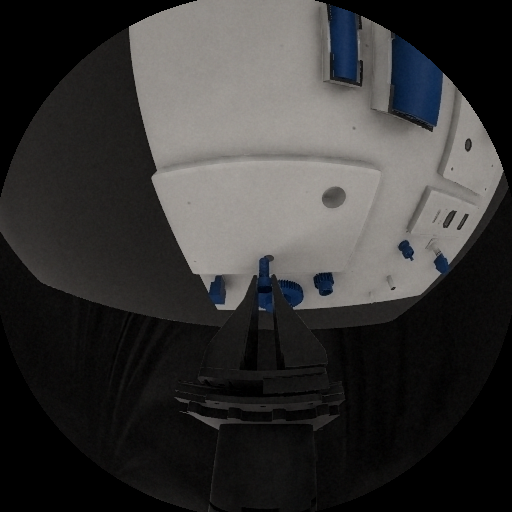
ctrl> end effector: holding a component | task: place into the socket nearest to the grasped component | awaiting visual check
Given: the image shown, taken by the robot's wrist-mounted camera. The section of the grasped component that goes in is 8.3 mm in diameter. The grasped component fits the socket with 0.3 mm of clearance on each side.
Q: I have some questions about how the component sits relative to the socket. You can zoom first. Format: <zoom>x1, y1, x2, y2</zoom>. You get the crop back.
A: <zoom>190, 230, 290, 330</zoom>
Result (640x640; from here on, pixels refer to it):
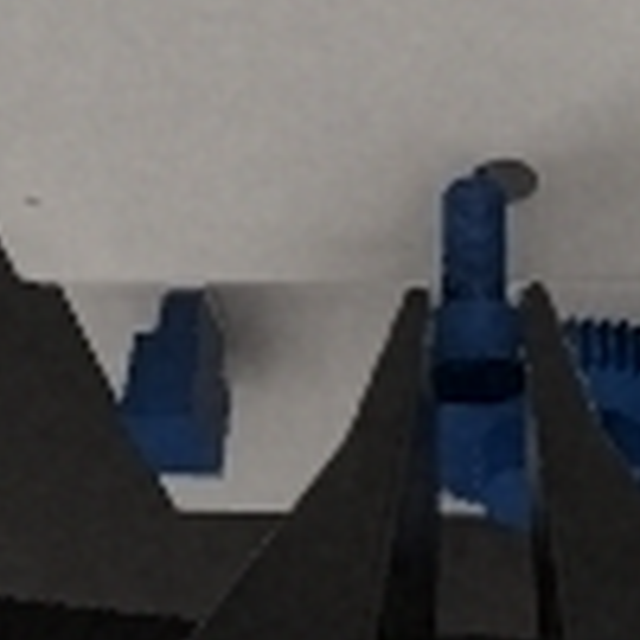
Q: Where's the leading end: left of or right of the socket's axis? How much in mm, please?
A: 4 mm left
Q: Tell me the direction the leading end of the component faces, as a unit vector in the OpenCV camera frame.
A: [0.02, -0.77, 0.64]
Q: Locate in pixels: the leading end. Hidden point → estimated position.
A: (474, 194)
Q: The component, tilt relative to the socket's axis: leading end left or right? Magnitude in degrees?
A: 0°
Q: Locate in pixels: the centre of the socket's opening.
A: (503, 182)
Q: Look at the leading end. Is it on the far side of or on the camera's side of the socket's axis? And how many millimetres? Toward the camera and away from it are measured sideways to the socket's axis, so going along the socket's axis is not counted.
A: 2 mm to the far side
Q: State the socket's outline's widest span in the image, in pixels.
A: 68
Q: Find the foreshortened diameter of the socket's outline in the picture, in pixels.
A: 44
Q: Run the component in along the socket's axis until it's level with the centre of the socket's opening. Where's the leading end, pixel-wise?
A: (474, 190)
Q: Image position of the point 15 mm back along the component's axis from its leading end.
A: (475, 288)
